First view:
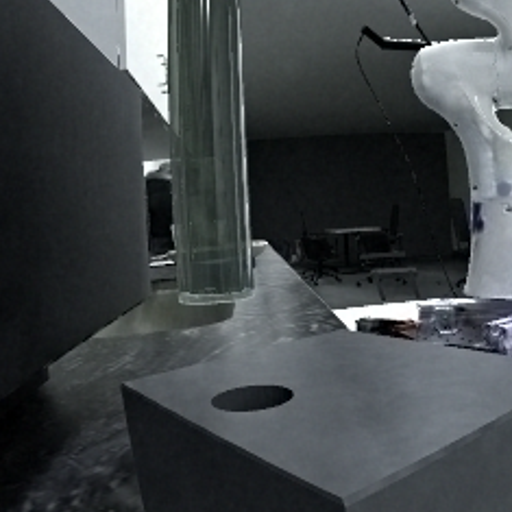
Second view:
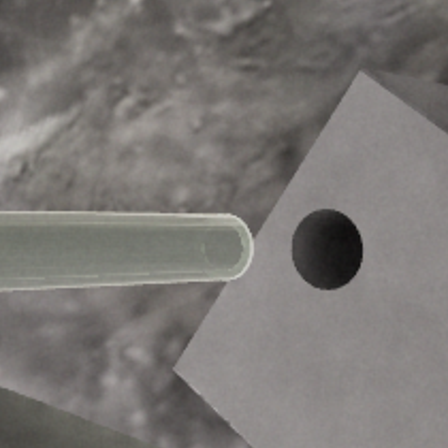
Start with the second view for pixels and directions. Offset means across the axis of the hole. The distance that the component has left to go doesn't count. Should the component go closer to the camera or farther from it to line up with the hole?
Closer
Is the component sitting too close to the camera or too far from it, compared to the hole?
Too far
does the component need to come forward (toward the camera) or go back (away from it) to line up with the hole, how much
forward, 8.1 mm
